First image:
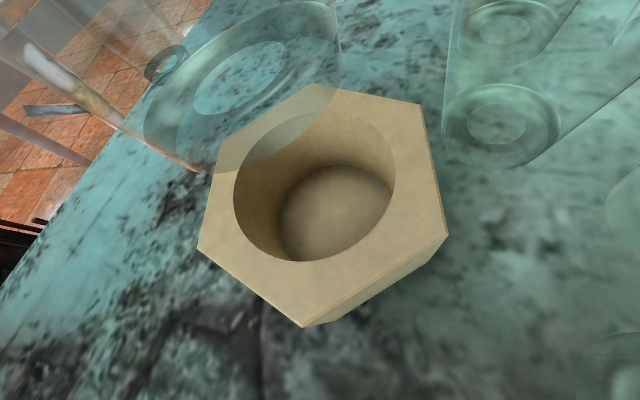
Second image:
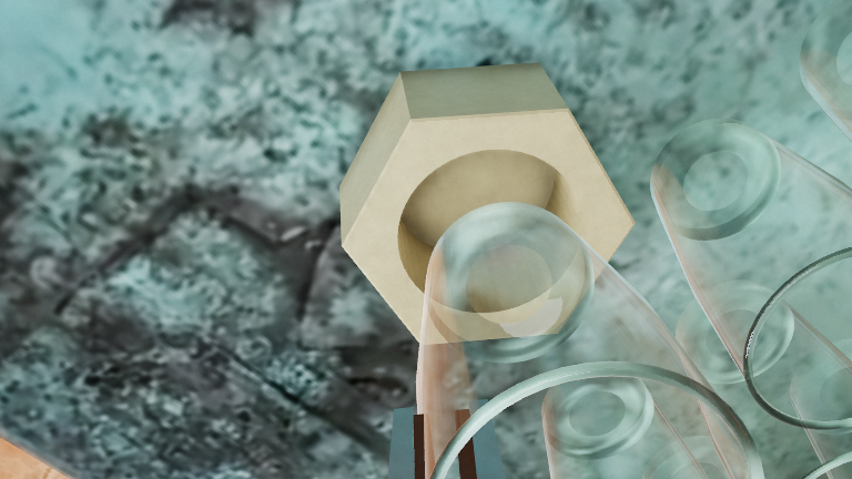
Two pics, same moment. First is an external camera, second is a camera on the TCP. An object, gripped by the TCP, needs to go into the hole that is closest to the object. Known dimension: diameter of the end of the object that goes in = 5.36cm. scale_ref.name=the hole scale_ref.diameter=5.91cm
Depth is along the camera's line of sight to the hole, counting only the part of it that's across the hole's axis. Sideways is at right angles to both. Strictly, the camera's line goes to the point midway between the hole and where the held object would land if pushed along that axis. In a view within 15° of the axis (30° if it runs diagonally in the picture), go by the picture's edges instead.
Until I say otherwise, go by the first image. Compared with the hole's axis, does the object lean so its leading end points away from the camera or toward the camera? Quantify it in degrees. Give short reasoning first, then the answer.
If it were straight, the object would be seen about 56° from end-on
It's seen about 64° from end-on
Its rear end leans 64 - 56 = 8° away from the camera, so its leading end points toward the camera
Final answer: toward, 8°

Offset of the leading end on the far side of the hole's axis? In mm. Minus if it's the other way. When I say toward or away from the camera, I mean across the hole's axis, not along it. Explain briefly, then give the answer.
The first image: leading end at (252, 97), hole at (307, 176)
The second image: leading end at (505, 276), hole at (490, 235)
Let g be the gap along the axis, d the offset away from the first image's camera, and s the offset to the right in the first image
s ≈ -0.8 mm
In the first image it looks 22.9 mm out along the axis: 0.58 g + 0.82 d + 0.01 s = 22.9
In the second image it looks 12.6 mm out along the axis: 0.51 g - 0.83 d + 0.23 s = 12.6
Solving: g = 32.8 mm, d = 4.7 mm
Final answer: 4.7

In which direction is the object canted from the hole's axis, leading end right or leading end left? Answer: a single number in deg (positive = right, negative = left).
1

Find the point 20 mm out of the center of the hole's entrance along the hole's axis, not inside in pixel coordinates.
(285, 141)

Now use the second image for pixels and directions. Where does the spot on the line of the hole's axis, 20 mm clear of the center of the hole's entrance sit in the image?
(501, 267)

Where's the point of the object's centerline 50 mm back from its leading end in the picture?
(539, 362)

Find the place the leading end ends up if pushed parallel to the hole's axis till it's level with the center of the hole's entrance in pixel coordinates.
(487, 222)

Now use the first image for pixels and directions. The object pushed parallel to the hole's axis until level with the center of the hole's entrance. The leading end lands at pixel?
(299, 168)

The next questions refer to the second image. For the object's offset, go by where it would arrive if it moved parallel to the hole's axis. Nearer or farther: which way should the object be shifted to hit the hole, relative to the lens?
Farther

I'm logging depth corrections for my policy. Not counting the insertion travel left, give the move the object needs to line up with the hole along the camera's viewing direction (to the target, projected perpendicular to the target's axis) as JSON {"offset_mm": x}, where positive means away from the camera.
{"offset_mm": 4.8}
